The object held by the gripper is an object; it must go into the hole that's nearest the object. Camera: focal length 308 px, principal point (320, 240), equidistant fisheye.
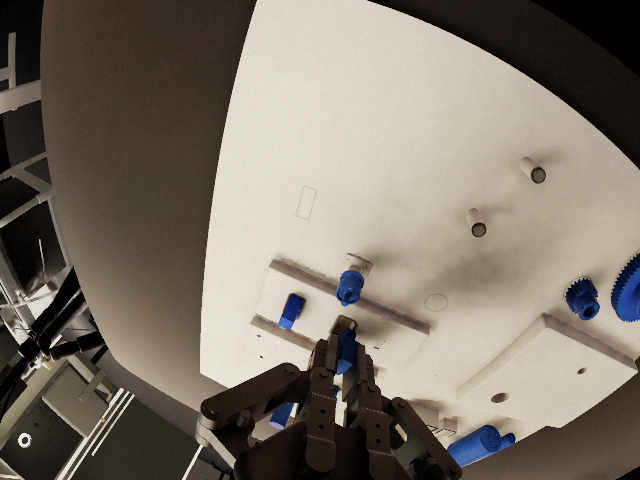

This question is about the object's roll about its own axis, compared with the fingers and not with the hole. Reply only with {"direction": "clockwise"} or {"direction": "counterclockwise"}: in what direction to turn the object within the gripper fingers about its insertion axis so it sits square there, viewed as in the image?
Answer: {"direction": "counterclockwise"}
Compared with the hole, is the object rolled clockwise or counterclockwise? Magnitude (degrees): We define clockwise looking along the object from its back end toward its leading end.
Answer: Clockwise, 14.4°
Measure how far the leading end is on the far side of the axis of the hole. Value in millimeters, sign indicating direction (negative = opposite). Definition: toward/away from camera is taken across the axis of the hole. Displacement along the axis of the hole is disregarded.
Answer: 2.8
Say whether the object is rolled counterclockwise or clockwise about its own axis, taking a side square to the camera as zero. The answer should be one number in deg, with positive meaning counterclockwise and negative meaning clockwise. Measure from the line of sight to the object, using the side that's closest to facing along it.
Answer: -29.3
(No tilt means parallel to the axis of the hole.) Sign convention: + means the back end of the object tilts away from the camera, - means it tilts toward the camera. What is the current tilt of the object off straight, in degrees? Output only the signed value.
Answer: +6.0
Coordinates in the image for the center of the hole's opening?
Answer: (343, 328)
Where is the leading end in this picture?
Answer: (346, 335)
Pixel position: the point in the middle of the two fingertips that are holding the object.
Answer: (341, 355)
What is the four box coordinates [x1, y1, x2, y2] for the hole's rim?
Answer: [332, 316, 355, 337]
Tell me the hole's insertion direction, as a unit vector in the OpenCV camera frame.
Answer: [0.26, -0.51, 0.82]
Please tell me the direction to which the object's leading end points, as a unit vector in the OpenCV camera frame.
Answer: [0.21, -0.61, 0.76]
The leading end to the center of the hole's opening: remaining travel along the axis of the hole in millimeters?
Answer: 3.0 mm
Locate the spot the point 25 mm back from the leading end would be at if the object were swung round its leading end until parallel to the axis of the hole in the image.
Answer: (338, 363)
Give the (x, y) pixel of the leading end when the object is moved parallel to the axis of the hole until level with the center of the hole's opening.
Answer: (347, 331)
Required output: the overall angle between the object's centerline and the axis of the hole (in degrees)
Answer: 7.0°
